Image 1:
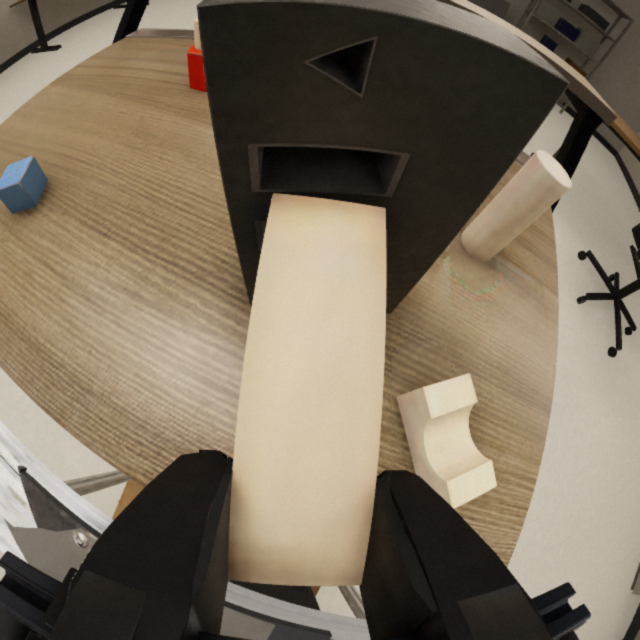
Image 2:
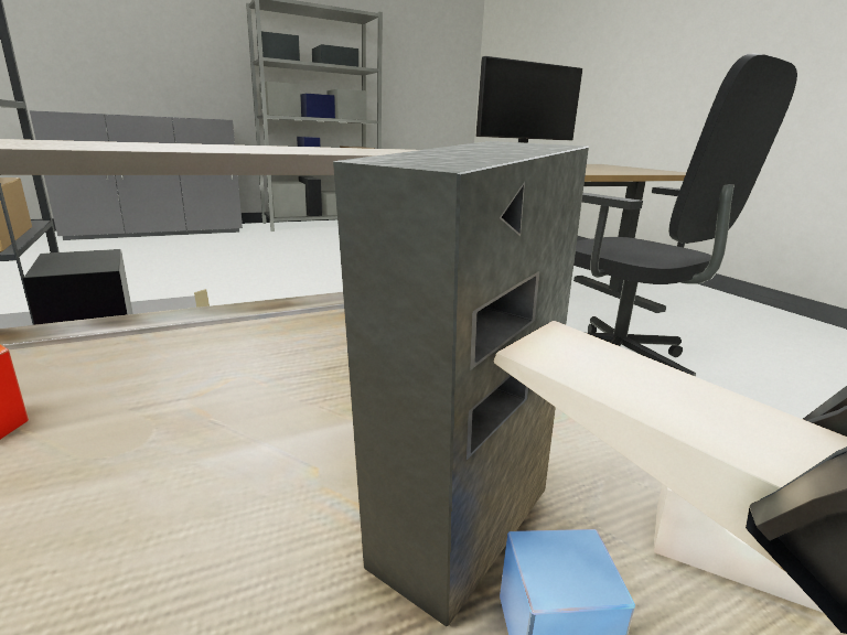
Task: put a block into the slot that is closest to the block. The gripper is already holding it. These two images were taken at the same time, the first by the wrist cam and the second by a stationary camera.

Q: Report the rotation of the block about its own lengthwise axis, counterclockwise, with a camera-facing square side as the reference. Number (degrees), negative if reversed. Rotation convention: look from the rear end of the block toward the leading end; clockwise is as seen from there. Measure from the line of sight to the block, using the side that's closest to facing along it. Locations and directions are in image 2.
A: 32

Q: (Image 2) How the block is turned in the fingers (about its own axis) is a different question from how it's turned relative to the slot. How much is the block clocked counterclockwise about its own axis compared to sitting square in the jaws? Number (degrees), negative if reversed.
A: 0

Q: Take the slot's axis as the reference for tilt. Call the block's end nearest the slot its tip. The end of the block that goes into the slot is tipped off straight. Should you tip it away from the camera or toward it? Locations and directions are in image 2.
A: toward

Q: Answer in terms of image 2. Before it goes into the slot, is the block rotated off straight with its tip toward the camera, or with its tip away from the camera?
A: It's rotated with its tip away from the camera.

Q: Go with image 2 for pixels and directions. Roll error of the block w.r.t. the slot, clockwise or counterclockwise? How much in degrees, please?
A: 1° clockwise

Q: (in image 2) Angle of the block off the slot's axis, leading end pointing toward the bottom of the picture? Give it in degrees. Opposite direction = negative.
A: -11

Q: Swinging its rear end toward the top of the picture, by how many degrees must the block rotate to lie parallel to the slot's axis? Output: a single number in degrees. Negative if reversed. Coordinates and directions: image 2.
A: 11

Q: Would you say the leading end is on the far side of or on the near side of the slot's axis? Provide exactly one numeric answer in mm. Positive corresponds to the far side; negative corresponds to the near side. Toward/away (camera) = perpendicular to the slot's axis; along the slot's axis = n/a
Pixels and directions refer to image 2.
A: 3

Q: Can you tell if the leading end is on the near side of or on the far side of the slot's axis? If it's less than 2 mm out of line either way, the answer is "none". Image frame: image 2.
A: far side

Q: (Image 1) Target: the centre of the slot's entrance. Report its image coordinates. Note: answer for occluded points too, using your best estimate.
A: (327, 170)

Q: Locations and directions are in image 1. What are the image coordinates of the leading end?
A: (329, 200)

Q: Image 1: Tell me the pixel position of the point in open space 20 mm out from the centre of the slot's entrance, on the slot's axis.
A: (334, 233)

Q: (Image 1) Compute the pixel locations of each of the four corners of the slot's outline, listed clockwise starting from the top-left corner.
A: (257, 146), (401, 155), (385, 194), (259, 189)

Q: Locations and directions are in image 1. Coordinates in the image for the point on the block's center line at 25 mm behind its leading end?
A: (320, 293)

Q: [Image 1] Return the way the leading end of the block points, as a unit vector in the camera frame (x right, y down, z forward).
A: [0.09, -0.97, 0.21]

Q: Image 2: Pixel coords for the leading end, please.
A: (523, 339)

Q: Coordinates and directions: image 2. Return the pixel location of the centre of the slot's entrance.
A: (507, 316)

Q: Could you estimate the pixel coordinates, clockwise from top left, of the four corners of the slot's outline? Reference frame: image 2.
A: (476, 311), (536, 275), (532, 320), (474, 364)

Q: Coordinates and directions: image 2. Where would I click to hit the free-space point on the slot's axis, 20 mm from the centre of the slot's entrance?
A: (577, 335)

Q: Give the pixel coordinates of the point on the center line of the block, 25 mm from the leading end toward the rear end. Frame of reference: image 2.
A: (605, 383)

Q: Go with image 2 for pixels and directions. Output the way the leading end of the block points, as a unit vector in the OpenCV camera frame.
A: [-0.71, -0.41, 0.57]

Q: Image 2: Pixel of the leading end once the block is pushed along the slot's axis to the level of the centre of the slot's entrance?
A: (507, 334)

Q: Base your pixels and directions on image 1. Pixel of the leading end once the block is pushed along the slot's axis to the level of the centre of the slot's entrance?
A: (328, 186)
